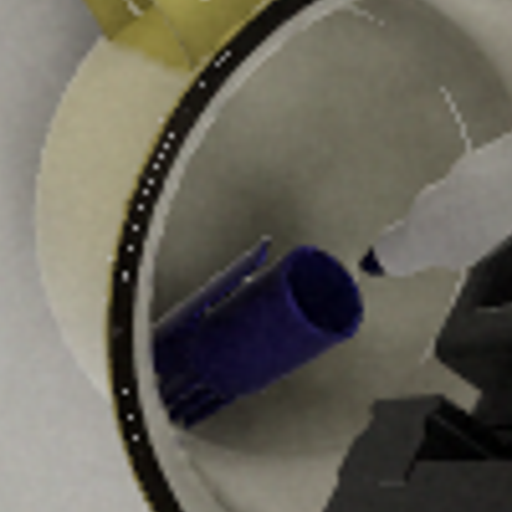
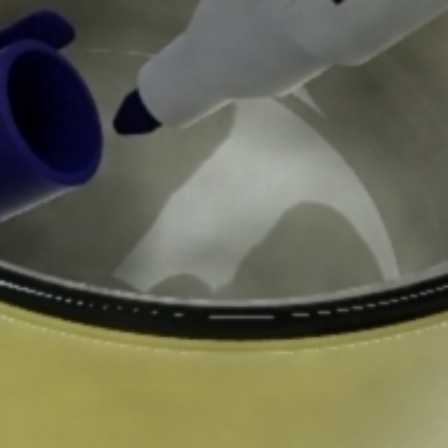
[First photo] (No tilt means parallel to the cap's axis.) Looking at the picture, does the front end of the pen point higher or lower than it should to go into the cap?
higher
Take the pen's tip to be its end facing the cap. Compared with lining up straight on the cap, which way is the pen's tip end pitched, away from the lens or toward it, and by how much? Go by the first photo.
Away from the lens, 8.8°
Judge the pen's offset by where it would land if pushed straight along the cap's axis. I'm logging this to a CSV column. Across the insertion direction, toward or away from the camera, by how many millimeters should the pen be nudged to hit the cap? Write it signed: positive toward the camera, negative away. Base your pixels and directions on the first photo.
4
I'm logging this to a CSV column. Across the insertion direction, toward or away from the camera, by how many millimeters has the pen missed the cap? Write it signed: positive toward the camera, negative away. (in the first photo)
-4
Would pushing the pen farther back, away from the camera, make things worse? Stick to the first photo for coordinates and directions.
Yes
